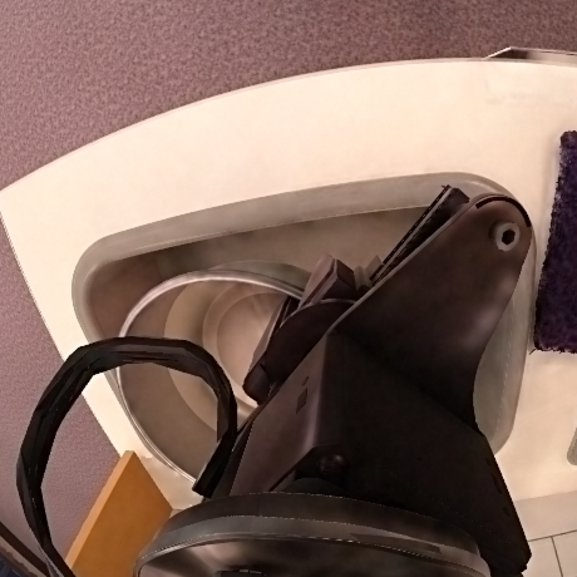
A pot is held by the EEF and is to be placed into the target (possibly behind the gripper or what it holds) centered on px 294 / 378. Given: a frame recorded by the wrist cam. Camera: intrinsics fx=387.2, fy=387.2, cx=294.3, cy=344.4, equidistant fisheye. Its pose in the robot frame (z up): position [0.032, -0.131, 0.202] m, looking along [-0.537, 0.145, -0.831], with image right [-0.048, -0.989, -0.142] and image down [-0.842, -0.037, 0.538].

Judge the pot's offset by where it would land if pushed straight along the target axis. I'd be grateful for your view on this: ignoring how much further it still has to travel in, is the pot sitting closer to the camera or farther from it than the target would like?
closer
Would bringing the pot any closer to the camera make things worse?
Yes
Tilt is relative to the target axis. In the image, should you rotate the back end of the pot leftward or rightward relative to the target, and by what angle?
Rightward, 5°
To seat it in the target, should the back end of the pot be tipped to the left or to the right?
right
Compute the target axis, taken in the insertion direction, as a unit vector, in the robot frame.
[0.00, 0.00, -1.00]
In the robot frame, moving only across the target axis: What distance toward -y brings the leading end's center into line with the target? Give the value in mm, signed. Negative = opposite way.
7.4
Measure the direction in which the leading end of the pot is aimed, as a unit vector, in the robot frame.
[-0.05, -0.08, -1.00]
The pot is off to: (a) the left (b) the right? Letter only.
a
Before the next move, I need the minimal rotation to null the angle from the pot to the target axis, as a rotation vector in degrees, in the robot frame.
[5, -3, 0]
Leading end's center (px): [276, 352]
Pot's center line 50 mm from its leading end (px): [242, 418]
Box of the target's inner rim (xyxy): [66, 197, 519, 474]
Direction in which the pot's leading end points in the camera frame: [0.22, -0.49, 0.84]
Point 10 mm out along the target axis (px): [292, 391]
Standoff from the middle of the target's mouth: 4.3 mm
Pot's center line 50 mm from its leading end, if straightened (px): [253, 424]
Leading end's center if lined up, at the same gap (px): [293, 384]
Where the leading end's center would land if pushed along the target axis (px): [278, 347]
